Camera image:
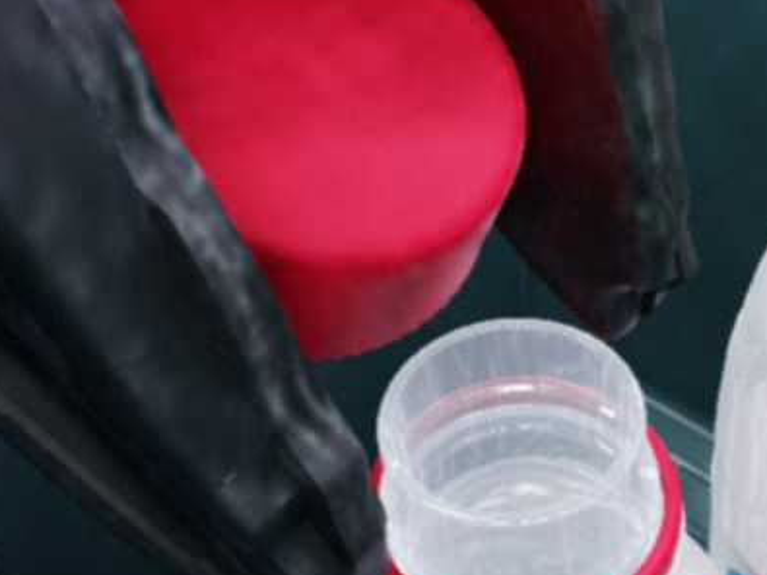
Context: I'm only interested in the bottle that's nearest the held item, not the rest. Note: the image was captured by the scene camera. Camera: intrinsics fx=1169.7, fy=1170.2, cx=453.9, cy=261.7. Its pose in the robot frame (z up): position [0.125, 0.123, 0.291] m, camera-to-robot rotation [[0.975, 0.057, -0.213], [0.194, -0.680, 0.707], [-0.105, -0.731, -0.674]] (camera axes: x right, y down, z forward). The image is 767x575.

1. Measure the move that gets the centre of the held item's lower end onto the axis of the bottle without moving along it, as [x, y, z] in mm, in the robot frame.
[15.4, 0.2, 0.0]

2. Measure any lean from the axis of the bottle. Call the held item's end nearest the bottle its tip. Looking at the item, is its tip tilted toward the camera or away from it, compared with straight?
away

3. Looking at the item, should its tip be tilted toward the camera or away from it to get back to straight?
toward

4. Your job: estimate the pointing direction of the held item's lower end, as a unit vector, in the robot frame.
[-0.40, 0.20, -0.90]

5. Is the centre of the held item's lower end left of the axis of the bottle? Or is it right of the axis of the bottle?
left

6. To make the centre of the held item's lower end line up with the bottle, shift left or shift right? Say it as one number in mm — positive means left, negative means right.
-15

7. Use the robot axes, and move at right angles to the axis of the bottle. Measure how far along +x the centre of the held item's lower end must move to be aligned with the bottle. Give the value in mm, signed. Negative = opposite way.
15

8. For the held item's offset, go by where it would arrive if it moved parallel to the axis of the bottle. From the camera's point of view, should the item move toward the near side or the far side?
Toward the near side.

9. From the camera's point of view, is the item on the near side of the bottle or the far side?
The far side.

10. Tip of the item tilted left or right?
Left

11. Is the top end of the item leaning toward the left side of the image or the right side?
Right side

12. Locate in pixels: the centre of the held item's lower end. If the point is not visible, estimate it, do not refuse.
[291, 179]

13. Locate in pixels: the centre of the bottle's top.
[509, 412]

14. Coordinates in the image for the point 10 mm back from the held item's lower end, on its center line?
[311, 102]

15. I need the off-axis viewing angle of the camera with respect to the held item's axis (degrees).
35.1°

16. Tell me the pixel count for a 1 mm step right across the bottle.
10.9

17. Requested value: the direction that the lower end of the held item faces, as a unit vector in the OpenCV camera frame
[-0.25, 0.50, 0.83]

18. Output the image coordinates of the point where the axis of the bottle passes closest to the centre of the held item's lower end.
[484, 186]

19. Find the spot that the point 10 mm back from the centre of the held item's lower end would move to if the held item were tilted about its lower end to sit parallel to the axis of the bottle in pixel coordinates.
[264, 73]

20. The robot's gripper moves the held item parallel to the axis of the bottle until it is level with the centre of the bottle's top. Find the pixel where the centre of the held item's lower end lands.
[348, 399]
